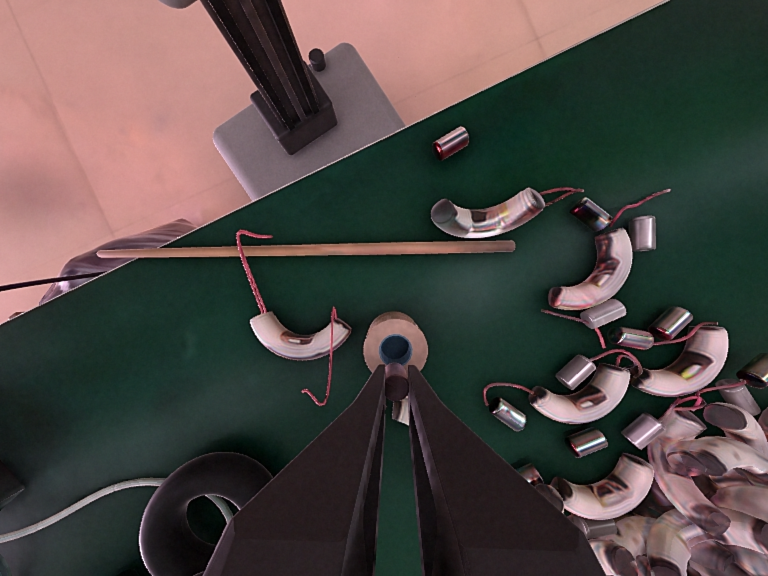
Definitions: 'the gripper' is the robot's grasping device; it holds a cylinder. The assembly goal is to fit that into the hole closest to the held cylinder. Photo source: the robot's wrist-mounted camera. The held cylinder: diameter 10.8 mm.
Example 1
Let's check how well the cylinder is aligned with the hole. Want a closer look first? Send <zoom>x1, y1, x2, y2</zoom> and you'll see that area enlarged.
<zoom>340, 310, 450, 420</zoom>
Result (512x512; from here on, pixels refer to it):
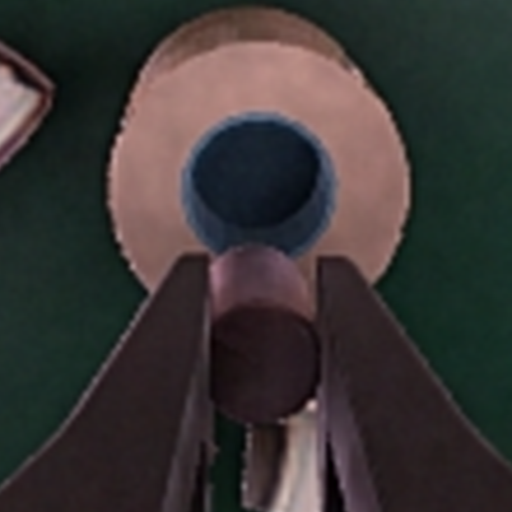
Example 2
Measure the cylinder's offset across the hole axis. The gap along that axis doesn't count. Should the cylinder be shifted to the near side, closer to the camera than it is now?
Yes
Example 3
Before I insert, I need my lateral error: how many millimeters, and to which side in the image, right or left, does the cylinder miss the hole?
2 mm, left
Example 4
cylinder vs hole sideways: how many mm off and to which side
2 mm, left
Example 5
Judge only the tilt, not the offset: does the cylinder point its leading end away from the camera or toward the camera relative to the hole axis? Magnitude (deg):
away, 1.5°
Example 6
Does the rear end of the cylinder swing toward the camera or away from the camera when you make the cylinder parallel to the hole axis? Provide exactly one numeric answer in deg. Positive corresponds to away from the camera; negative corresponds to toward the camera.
1.5
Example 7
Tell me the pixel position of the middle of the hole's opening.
(259, 189)
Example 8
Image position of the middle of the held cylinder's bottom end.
(253, 295)
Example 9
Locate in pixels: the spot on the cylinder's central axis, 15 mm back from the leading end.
(259, 349)
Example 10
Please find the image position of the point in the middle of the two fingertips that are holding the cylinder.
(264, 306)
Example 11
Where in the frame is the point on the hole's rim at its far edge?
(267, 260)
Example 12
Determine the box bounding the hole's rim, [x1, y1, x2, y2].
[188, 119, 329, 259]
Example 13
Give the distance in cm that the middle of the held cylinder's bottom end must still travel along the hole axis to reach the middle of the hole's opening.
Hard to tell when looking along the axis: roughly 0 to 0.7 cm. A side view would settle it.
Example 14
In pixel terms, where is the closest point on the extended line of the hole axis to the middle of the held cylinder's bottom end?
(260, 201)
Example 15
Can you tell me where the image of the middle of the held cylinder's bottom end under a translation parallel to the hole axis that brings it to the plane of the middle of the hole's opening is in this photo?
(252, 280)
